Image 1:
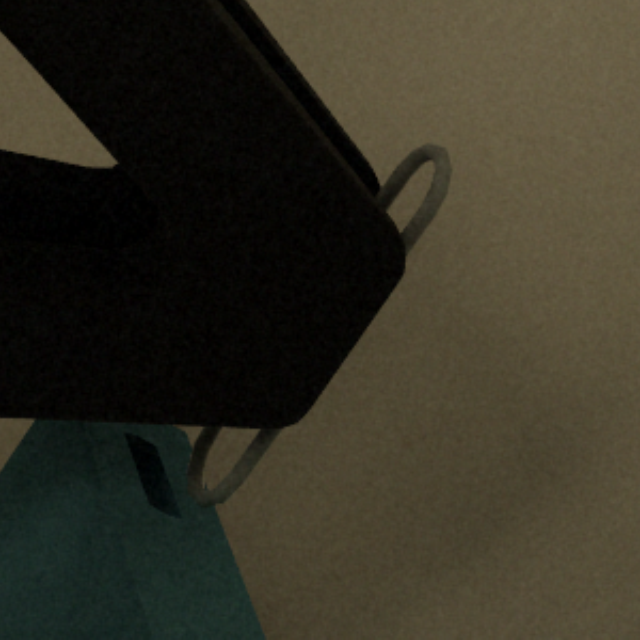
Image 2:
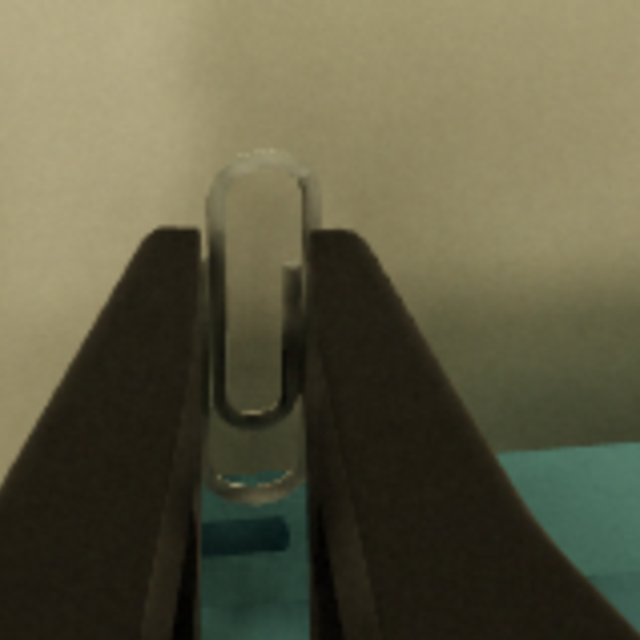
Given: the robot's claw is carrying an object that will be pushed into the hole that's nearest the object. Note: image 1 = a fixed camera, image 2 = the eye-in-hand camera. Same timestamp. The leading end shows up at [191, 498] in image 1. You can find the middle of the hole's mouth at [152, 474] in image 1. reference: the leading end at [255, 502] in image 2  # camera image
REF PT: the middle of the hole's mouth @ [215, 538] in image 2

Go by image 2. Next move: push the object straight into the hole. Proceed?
No. Move the object 0.26 cm left and 0.22 cm to the near side. Then slide it straight in.

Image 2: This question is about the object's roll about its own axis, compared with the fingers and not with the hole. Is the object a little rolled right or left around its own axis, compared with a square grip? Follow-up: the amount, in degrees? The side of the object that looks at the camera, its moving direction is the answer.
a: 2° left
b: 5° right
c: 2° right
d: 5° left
b

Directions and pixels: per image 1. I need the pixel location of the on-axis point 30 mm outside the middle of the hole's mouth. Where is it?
[404, 112]

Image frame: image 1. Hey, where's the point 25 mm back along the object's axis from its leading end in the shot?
[406, 197]

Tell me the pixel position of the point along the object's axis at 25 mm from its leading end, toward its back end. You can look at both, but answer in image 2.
[254, 207]

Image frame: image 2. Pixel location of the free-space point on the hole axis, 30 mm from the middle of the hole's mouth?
[210, 180]

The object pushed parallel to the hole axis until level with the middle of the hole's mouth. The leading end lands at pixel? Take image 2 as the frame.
[255, 510]

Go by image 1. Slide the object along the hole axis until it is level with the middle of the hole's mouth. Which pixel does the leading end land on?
[184, 508]

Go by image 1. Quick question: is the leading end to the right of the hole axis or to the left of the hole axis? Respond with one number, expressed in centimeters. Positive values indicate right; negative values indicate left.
0.30

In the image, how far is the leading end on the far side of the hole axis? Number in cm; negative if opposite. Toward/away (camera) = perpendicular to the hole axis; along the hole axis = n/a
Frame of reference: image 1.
-0.16

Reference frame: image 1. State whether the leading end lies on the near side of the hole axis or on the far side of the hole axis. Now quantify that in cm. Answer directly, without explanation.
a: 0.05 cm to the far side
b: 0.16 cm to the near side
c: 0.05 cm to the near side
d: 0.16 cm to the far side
b
